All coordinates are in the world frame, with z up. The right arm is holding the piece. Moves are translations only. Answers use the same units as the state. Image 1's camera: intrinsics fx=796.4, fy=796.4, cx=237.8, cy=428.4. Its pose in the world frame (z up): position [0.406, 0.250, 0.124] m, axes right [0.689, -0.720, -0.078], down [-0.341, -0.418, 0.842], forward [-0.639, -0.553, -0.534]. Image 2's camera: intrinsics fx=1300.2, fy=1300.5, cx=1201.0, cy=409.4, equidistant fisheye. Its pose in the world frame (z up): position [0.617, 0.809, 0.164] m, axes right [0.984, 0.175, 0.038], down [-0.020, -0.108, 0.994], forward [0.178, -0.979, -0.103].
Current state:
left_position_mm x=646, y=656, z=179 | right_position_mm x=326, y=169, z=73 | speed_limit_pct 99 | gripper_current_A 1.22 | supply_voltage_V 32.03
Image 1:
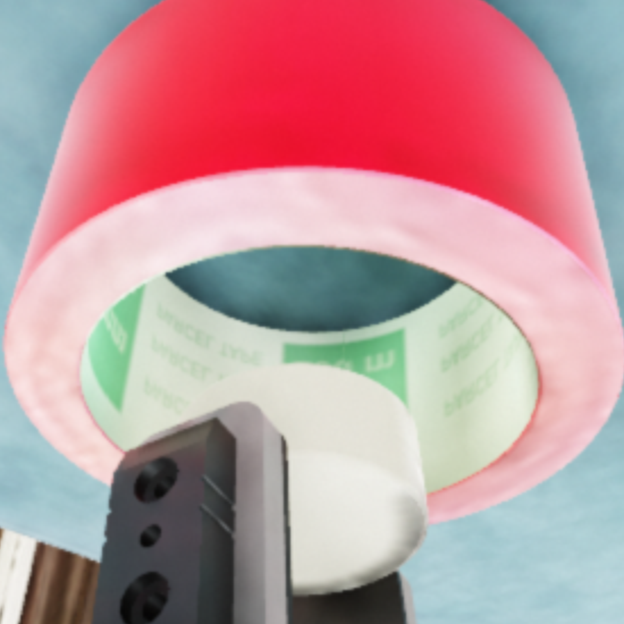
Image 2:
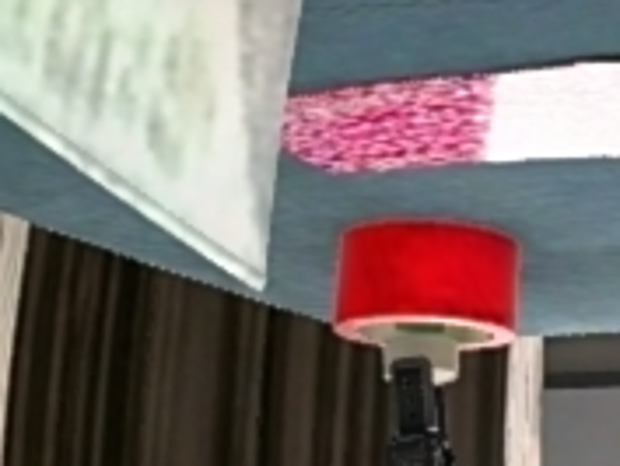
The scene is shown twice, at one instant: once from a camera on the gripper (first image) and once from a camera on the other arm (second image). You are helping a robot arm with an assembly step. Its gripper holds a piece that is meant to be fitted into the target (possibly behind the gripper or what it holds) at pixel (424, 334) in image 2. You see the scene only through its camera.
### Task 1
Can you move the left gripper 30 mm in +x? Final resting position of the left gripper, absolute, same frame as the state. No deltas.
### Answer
x=676, y=656, z=179
